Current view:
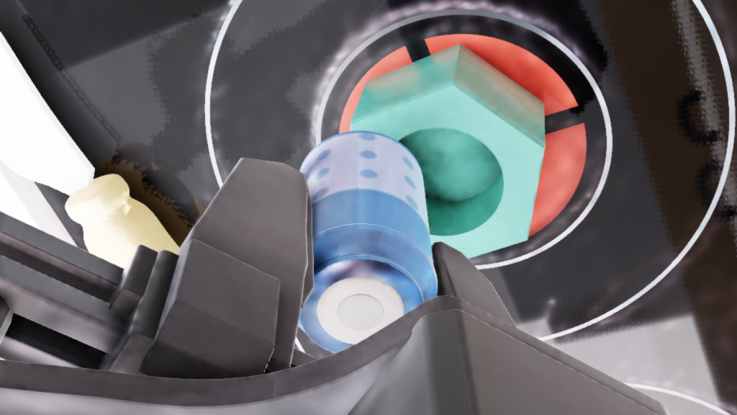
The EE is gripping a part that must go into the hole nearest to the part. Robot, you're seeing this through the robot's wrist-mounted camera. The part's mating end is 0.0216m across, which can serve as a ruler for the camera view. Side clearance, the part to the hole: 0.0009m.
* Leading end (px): x=360, y=183
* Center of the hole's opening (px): x=440, y=183
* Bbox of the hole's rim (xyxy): [379, 127, 503, 235]
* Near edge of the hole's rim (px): x=455, y=129
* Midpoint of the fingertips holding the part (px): x=341, y=245
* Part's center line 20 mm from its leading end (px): x=360, y=250
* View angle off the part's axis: 31 degrees
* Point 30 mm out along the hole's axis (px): x=424, y=277
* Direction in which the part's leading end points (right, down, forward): [-0.01, -0.54, 0.84]
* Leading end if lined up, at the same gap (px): x=433, y=223
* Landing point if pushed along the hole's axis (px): x=372, y=146
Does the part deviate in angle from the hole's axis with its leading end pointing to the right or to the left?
Left
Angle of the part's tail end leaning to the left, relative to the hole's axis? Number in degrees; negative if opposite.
-9
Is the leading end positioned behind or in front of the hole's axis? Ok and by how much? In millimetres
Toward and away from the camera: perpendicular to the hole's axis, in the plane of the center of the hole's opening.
4.3 mm in front
